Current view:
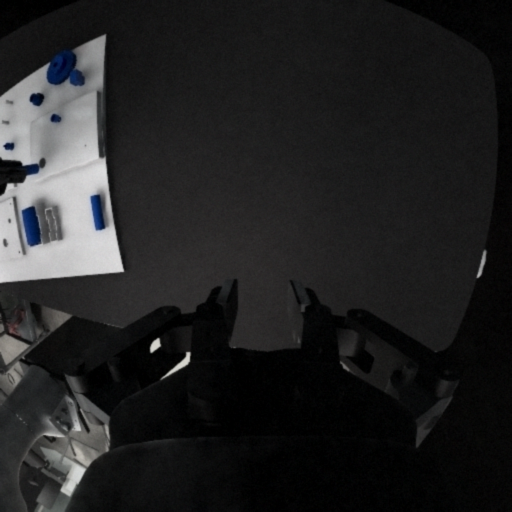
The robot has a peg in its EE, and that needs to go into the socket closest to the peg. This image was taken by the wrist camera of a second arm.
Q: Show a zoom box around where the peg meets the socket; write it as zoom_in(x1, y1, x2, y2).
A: zoom_in(0, 110, 100, 210)
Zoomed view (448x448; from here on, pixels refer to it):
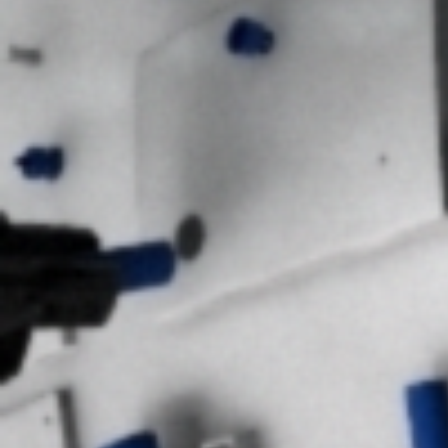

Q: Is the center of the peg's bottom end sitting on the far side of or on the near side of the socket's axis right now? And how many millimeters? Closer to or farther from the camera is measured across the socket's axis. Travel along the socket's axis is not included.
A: Hard to tell from this view: somewhere between 3.0 mm to the near side and 8.0 mm to the far side. I'd look again from closer, or from another side.

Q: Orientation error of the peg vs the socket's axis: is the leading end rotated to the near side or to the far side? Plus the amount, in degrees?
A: Hard to tell from this view: probably between 17 degrees to the near side and 17 degrees to the far side. A closer look or another angle would help.
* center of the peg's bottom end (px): (166, 261)
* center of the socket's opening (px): (189, 237)
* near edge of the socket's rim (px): (204, 237)
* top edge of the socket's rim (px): (192, 213)
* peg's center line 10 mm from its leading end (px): (143, 266)
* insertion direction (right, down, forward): [0.01, -0.26, 0.96]
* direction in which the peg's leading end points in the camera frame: [0.25, -0.35, 0.90]
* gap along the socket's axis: 9.2 mm
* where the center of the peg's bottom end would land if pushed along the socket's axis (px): (184, 261)
